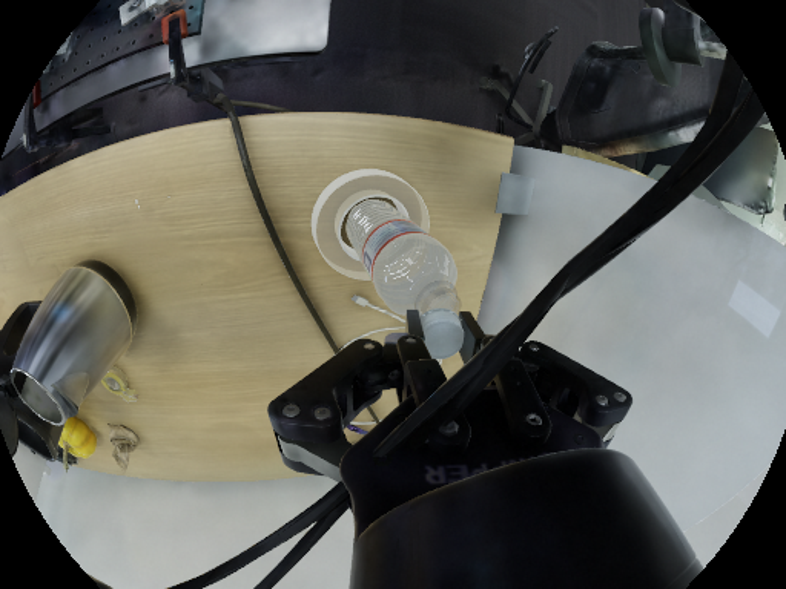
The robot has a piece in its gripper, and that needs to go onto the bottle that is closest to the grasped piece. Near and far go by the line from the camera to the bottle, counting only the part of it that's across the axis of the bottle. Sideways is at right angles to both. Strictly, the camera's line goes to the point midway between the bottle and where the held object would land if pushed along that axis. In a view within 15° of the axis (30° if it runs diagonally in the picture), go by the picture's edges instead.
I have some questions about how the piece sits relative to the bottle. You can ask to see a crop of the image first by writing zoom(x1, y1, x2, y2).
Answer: zoom(340, 240, 500, 400)
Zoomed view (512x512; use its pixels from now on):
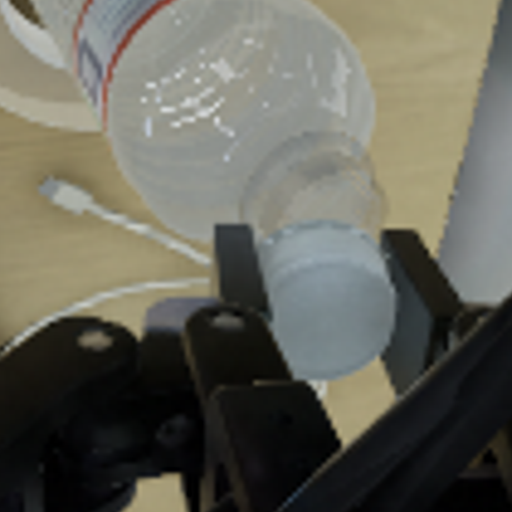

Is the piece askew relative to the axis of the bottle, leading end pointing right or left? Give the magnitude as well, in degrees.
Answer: Right, 10°

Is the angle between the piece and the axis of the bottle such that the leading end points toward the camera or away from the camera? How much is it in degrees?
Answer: Away, 16°

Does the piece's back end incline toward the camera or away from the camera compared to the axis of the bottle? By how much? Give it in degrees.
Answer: Toward, 16°
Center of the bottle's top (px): [333, 227]
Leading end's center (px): [314, 288]
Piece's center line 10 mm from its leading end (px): [323, 317]
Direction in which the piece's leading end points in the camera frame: [-0.01, -0.41, 0.91]
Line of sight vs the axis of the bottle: 44°
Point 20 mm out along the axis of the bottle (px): [382, 286]
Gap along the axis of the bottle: 14 mm
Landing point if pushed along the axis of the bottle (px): [284, 246]
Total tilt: 19°
